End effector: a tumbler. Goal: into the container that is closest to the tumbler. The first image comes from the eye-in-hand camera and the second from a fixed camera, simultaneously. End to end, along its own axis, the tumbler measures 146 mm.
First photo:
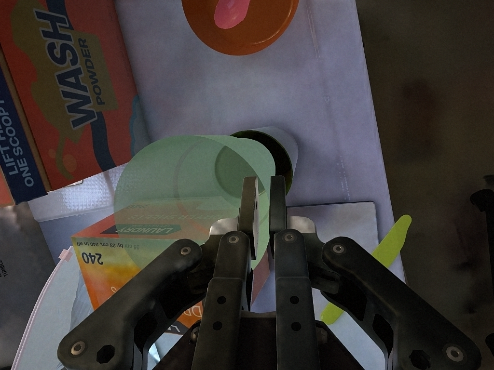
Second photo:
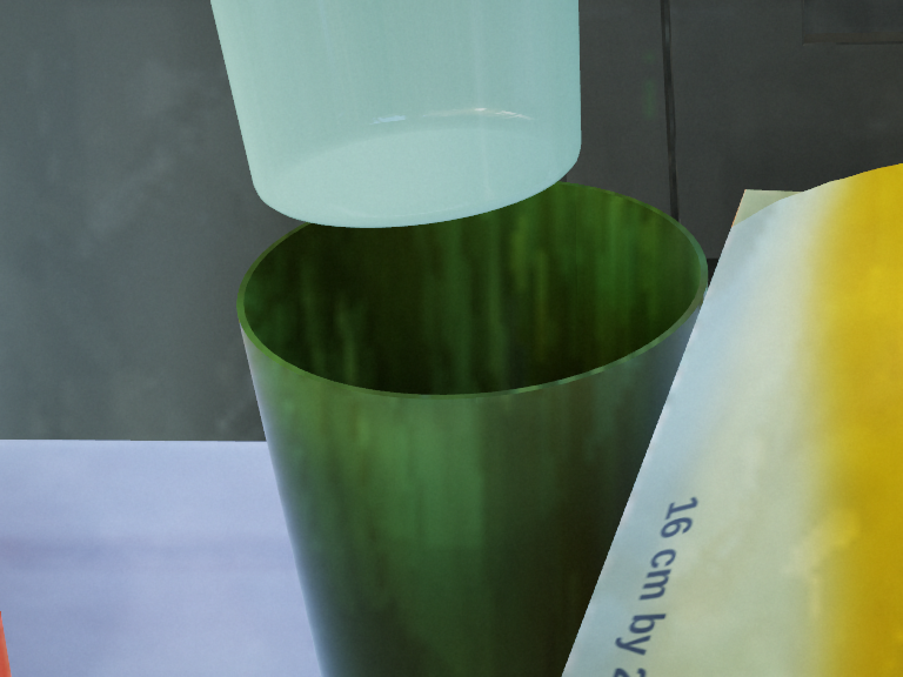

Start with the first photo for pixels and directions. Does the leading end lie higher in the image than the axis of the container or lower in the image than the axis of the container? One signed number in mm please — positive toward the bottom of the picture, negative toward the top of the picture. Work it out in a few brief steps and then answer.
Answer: Leading end at (245, 169), container at (251, 172)
Gap along the axis ≈ 18.7 mm
Pushed straight in, it lands at (250, 164)
Its miss has a component of 8.0 px toward the top of the picture
Scale that way ≈ 1.06 px/mm
Offset = 8.0 / 1.06 = 7.5 mm
=> -7.5
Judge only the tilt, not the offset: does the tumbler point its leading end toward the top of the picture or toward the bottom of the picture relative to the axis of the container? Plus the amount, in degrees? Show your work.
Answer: Leading end at (245, 169)
50 mm back along its center line: (232, 179)
If it were straight, that would be at (226, 184)
The difference has a component of 5.0 px toward the top of the picture
At about 1.31 px/mm, that's 5.0 / 1.31 = 3.8 mm
Its back end leans asin(3.8 / 50) = 4° that way, so its leading end points toward the bottom of the picture
=> down, 4°
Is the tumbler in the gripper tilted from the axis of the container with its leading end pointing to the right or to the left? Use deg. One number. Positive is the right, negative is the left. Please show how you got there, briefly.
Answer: Leading end at (245, 169)
50 mm back along its center line: (232, 179)
If it were straight, that would be at (226, 184)
The difference has a component of 6.0 px to the right
At about 1.3 px/mm, that's 6.0 / 1.3 = 4.6 mm
Its back end leans asin(4.6 / 50) = 5° that way, so its leading end points to the left
=> -5
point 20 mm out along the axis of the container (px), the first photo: (245, 177)
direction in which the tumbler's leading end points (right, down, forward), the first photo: [0.18, -0.20, 0.96]
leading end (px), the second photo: (418, 175)
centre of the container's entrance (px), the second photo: (471, 281)
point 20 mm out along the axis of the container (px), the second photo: (462, 171)
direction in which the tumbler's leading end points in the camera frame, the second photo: [0.11, 0.92, 0.37]
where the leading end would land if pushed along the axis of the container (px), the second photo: (428, 277)
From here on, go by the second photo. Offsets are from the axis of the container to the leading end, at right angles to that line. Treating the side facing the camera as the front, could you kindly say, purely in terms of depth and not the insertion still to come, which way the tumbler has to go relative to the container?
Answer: Toward the front
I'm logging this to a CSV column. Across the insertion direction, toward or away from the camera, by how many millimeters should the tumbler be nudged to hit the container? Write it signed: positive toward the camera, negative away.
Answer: 2.9
